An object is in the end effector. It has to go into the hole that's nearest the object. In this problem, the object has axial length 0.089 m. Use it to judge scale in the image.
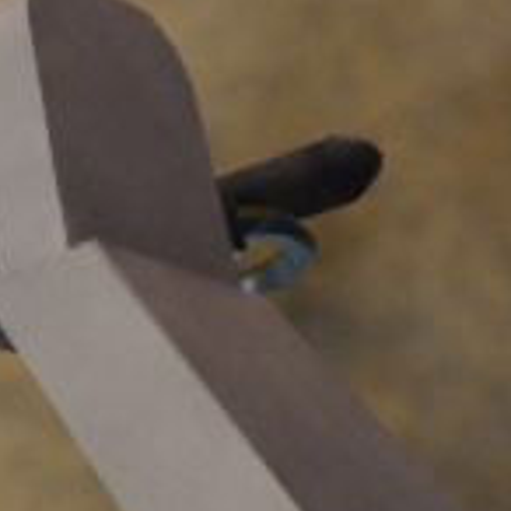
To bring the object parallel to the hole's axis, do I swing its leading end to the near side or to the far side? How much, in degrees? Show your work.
Leading end at [259, 285]
10 mm back along its center line: [208, 265]
If it were straight, that would be at [207, 262]
The difference has a component of 1.9 px to the near side
At about 9.74 px/mm, that's 1.9 / 9.74 = 0.2 mm
Its rear end leans asin(0.2 / 10) = 1° that way, so its leading end points to the far side
Answer: 1 deg to the near side
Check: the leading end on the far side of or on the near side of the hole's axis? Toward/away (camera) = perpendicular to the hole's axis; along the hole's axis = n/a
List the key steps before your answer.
Leading end at [259, 285], hole at [282, 189]
Gap along the axis ≈ 2.3 mm
Pushed straight in, it lands at [270, 289]
Its miss has a component of 27.6 px to the near side
Scale that way ≈ 9.36 px/mm
Offset = 27.6 / 9.36 = 2.9 mm
Answer: Near side
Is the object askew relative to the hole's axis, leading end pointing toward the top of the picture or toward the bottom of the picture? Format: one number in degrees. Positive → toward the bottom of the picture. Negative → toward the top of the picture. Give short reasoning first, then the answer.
Leading end at [259, 285]
10 mm back along its center line: [208, 265]
If it were straight, that would be at [207, 262]
The difference has a component of 2.0 px toward the bottom of the picture
At about 10.99 px/mm, that's 2.0 / 10.99 = 0.2 mm
Its rear end leans asin(0.2 / 10) = 1° that way, so its leading end points toward the top of the picture
Answer: -1
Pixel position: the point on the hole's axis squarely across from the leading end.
[271, 184]
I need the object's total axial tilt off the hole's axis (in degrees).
2
